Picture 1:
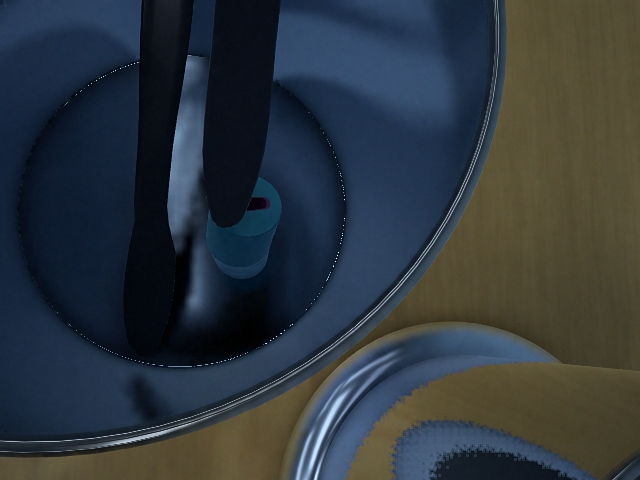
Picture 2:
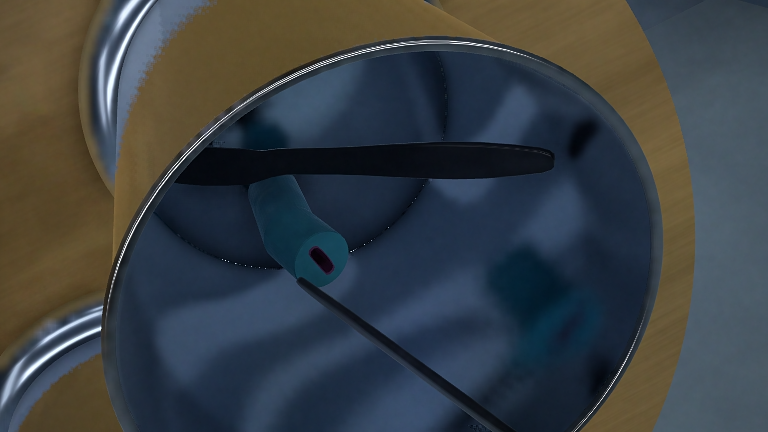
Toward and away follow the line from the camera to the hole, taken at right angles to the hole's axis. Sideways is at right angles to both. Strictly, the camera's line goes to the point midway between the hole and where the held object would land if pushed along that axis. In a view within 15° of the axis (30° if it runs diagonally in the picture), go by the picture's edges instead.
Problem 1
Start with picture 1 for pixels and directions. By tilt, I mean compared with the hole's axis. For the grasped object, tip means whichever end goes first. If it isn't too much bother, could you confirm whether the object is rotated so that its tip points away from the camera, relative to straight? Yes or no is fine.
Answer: No

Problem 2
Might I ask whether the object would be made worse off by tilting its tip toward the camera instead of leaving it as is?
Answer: Yes

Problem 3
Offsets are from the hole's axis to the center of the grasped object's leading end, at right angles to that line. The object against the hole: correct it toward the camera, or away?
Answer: away

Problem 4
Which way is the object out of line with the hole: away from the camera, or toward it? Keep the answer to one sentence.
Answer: It is out of line toward the camera.

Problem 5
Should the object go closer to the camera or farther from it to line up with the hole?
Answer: Farther

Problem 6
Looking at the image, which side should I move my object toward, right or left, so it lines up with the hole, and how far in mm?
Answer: Right, 4.1 mm

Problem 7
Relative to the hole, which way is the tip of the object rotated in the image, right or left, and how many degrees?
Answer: Right, 2.8 degrees

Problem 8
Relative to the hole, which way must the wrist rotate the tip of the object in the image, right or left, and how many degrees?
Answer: Left, 2.8 degrees

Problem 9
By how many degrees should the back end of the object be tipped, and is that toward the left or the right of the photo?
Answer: 2.8°, toward the right.
